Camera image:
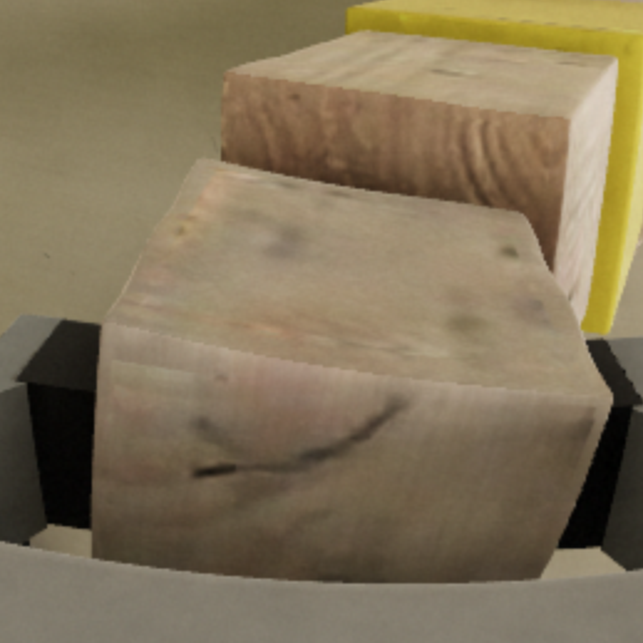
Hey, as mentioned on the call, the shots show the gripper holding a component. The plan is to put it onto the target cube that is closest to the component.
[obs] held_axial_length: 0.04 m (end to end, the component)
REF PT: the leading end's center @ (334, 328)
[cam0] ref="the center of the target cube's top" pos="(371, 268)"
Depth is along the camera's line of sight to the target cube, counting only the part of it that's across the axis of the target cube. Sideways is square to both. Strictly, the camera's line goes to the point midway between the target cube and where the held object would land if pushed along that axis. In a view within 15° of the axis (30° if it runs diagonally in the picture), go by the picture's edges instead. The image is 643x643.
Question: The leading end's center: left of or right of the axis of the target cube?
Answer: Right
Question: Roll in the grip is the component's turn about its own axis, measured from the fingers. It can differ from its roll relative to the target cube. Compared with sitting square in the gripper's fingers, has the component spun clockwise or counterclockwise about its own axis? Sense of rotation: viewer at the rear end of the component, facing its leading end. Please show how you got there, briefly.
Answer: Across its leading end, its midline runs from (179, 299) to (487, 349)
Square in the fingers, that would run from (178, 319) to (491, 330)
So it's rolled about 8° clockwise
Answer: Clockwise
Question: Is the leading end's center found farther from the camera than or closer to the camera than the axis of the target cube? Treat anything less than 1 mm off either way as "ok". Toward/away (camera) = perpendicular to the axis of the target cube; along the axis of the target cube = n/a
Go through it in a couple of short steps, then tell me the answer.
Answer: Leading end at (334, 328), target cube at (371, 268)
Gap along the axis ≈ 11.8 mm
Pushed straight on, it lands at (372, 293)
Its miss has a component of 16.9 px farther from the camera
Scale that way ≈ 6.06 px/mm
Offset = 16.9 / 6.06 = 2.8 mm
Answer: Farther
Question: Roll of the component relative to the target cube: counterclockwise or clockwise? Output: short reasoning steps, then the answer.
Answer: Across its leading end, its midline runs from (179, 299) to (487, 349)
Matched to the target cube, that would run from (178, 318) to (491, 331)
So it's rolled about 8° clockwise
Answer: Clockwise
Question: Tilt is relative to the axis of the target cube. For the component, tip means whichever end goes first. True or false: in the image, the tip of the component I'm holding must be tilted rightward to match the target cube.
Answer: True
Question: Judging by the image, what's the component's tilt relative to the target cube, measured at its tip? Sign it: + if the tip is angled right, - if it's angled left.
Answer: -20°
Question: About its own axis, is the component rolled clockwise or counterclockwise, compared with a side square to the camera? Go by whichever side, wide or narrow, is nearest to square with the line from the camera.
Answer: Clockwise
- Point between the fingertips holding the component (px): (330, 389)
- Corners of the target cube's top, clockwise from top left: (219, 67), (574, 115), (525, 458), (219, 371)
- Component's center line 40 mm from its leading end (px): (321, 553)
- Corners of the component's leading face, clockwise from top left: (197, 155), (526, 209), (452, 465), (165, 420)
